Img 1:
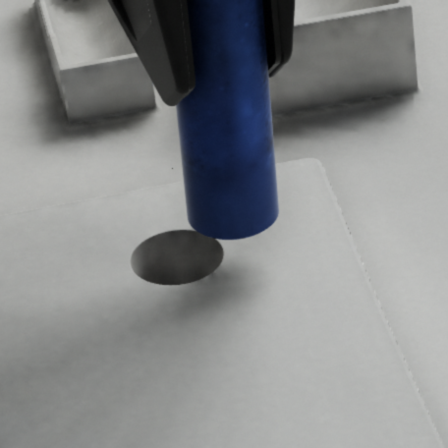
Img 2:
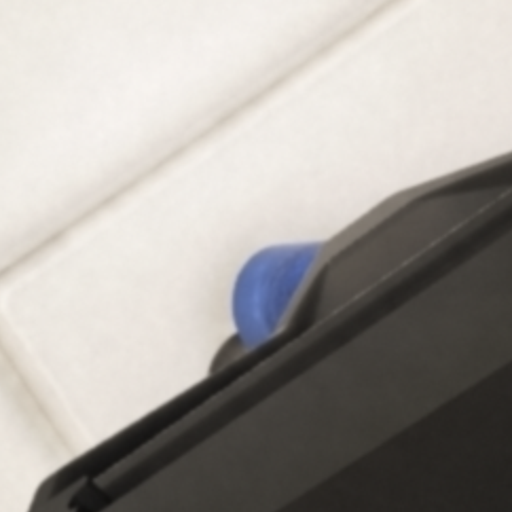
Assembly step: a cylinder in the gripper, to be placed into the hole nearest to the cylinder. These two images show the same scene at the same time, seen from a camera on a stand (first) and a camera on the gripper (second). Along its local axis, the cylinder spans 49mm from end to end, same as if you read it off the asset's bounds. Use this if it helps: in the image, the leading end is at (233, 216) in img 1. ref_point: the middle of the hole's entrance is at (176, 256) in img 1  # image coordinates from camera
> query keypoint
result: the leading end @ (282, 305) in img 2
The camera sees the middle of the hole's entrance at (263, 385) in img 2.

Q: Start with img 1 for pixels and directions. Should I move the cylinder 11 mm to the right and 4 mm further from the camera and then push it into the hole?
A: Not yet. That move goes the wrong way. Shift the cylinder 11 mm to the left and 4 mm further from the camera. Then slide it straight in.
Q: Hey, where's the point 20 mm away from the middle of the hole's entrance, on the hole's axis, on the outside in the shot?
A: (163, 162)
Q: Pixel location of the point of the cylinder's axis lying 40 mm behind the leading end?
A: (215, 15)
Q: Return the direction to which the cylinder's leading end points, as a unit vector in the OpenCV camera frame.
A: [0.08, 0.80, 0.60]
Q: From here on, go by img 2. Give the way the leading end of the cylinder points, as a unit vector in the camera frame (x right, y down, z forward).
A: [-0.42, 0.01, 0.91]
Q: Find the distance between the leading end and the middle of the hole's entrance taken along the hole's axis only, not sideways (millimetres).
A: 10 mm
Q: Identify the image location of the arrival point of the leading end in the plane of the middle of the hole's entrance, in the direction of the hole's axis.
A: (252, 303)
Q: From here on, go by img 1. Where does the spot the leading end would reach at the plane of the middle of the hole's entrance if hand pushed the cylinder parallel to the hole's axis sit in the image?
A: (238, 261)
